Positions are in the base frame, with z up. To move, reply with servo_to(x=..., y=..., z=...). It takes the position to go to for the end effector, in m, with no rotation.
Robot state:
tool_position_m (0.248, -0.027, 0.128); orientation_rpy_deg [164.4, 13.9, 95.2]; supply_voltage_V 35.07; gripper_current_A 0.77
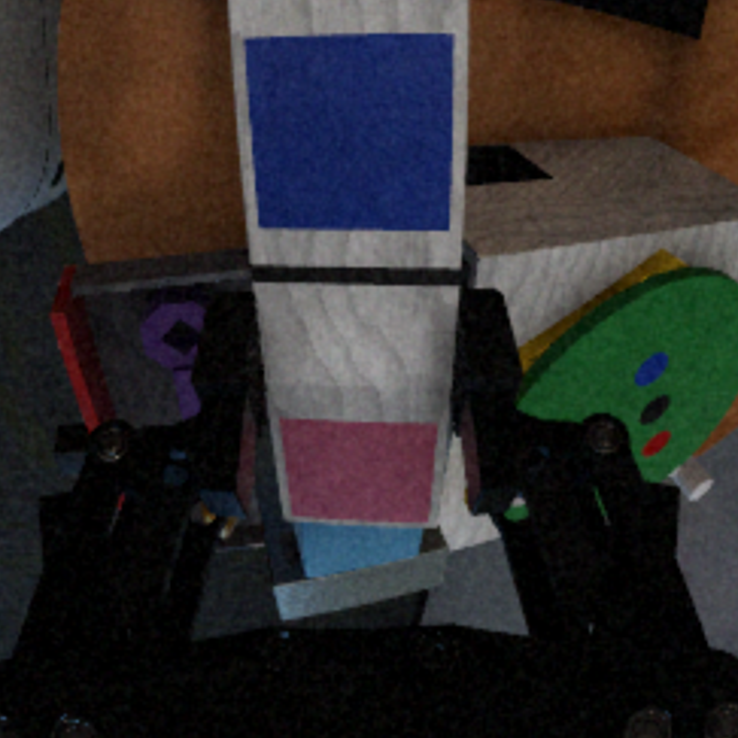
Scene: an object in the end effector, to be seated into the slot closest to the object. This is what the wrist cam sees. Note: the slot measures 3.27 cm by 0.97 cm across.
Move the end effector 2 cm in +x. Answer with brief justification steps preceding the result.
Now at (0.248, -0.027, 0.128)
Move by (0.020, 0.000, 0.000)
x: 0.248 + 0.020 = 0.268
y: -0.027 + 0.000 = -0.027
z: 0.128 + 0.000 = 0.128
Final answer: servo_to(x=0.268, y=-0.027, z=0.128)
